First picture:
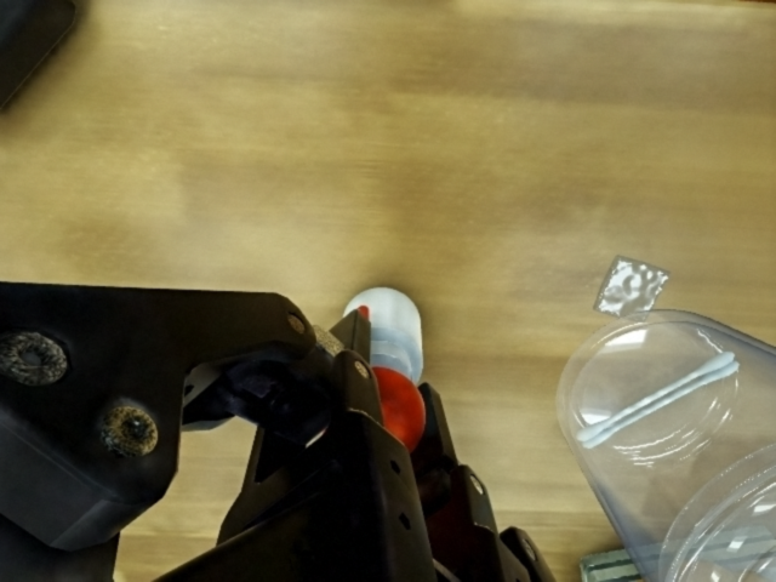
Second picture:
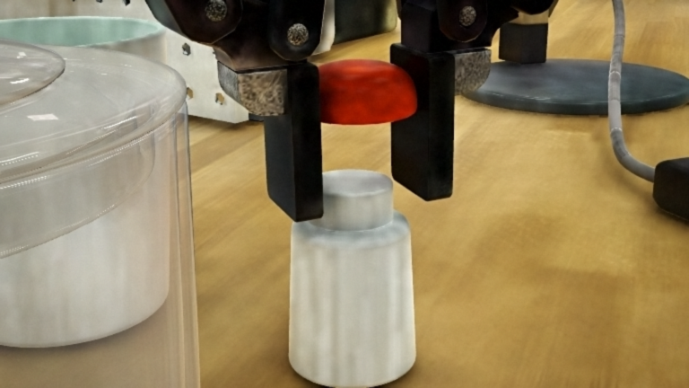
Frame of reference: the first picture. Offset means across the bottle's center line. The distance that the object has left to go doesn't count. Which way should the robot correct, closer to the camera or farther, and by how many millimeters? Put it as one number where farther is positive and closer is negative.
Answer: +1.6 mm

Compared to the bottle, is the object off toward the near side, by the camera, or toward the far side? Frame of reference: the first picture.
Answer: Toward the near side, 1.6 mm.

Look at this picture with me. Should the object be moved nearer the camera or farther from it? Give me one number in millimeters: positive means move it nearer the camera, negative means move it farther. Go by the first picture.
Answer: -1.6 mm

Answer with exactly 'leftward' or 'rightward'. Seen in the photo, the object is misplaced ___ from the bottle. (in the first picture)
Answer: leftward
